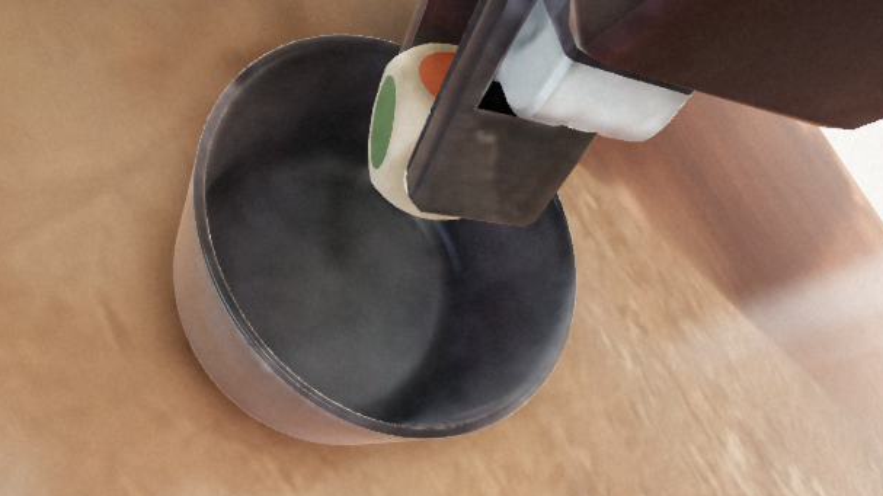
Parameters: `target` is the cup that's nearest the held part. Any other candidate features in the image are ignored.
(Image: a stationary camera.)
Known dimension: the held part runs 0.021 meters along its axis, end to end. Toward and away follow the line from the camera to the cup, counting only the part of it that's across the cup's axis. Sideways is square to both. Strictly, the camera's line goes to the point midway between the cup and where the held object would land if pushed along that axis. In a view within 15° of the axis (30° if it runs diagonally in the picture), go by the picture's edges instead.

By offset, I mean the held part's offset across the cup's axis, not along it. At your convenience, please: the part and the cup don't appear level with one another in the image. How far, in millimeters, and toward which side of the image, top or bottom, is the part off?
Toward the top, 4.0 mm

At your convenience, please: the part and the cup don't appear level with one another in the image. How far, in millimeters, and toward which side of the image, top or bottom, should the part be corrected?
Toward the bottom, 4.0 mm

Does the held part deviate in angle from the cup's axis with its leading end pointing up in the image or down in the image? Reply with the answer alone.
down

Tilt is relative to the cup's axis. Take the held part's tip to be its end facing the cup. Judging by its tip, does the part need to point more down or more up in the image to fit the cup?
up

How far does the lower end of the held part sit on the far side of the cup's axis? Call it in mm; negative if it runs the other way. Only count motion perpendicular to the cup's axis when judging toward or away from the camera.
-1.7

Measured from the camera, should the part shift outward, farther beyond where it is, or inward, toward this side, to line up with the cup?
Outward

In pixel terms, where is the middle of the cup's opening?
[414, 214]

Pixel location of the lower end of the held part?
[424, 177]

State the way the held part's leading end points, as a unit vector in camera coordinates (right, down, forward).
[-0.31, 0.60, 0.74]

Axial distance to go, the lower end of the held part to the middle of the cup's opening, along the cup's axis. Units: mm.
10.3 mm

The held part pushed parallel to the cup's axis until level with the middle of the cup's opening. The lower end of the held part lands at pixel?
[396, 203]

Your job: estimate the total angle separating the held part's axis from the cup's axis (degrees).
18°
